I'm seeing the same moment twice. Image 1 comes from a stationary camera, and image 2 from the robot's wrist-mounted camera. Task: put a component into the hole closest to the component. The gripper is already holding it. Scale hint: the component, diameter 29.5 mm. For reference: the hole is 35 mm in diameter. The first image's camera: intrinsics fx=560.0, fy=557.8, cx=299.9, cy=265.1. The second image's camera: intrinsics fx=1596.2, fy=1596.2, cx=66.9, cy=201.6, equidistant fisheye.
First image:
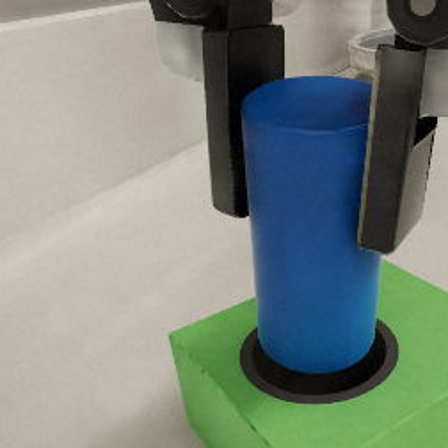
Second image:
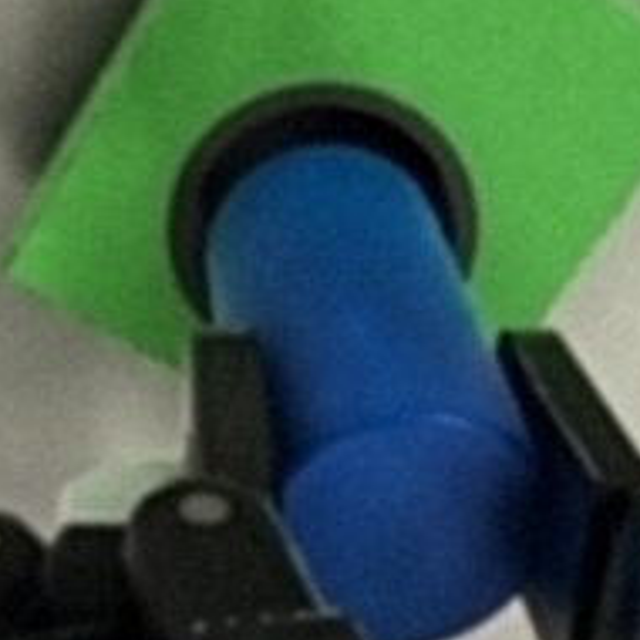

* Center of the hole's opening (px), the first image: (318, 348)
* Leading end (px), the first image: (316, 332)
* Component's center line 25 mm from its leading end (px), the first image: (316, 252)
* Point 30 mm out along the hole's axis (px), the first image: (311, 246)
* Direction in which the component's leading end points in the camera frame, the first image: [0.01, 0.80, 0.60]
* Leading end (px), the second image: (321, 248)
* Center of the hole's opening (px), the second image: (323, 233)
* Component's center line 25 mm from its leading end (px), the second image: (351, 349)
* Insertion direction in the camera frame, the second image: [0.12, -0.35, 0.93]
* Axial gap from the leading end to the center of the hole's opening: 5.2 mm
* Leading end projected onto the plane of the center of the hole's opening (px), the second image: (320, 233)
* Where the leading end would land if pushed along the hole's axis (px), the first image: (317, 348)

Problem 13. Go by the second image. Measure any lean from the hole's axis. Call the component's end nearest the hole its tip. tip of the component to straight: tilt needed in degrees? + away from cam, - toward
+6°

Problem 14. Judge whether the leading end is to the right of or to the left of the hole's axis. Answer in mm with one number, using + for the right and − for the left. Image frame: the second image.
-0.3

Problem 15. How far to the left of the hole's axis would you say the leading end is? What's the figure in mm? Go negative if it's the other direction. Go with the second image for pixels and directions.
0.3

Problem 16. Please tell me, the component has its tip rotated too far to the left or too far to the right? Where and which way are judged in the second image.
Too far to the left.

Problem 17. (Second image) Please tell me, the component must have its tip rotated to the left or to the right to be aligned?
To the right.

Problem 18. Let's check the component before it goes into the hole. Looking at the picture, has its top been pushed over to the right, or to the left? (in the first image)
Right

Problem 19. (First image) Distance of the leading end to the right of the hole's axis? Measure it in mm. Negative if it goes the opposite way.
-0.3

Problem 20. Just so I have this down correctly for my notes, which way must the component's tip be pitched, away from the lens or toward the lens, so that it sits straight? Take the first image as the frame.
Toward
